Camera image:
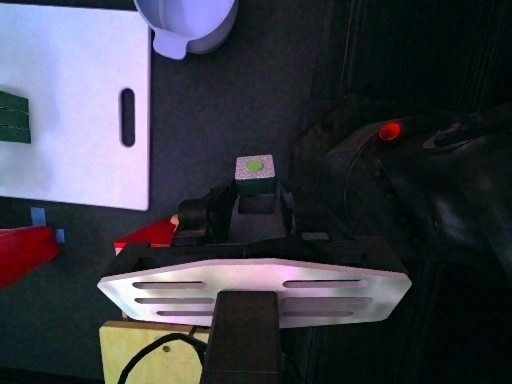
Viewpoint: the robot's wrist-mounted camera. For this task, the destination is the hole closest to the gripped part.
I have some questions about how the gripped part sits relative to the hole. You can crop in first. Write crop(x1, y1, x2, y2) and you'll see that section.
crop(200, 140, 300, 240)
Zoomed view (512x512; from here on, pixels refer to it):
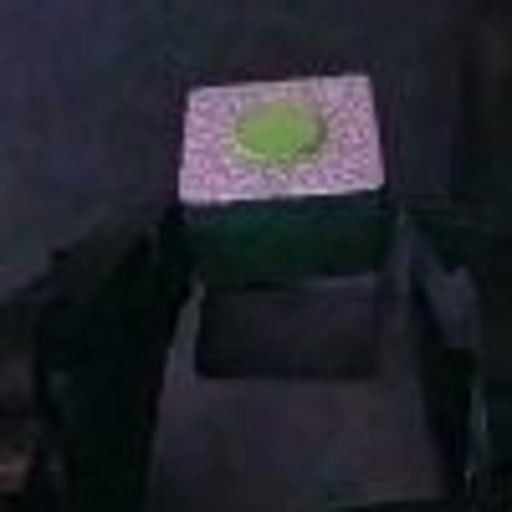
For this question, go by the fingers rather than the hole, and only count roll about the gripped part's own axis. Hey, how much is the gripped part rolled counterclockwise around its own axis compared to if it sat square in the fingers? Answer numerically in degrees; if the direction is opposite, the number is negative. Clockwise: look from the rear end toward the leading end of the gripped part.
2
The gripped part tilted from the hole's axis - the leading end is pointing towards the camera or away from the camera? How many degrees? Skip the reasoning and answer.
0°
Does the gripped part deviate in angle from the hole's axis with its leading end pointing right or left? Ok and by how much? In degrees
3° right
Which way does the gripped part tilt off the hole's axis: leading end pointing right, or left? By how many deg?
3° right
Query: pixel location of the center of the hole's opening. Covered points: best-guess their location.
(289, 310)
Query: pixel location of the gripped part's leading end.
(289, 218)
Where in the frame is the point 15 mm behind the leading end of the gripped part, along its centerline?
(283, 160)
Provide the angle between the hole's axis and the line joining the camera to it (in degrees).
45
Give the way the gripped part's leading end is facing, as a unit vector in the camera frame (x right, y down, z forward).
[0.09, 0.73, 0.68]
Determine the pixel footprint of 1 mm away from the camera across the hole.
3.1
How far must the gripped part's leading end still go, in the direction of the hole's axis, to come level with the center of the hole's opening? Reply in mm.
30.2 mm
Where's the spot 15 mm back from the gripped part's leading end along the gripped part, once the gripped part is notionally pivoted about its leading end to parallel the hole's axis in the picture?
(287, 159)
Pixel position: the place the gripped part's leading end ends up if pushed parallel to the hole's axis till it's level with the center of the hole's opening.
(293, 320)
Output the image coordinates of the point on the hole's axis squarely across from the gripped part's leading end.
(286, 208)
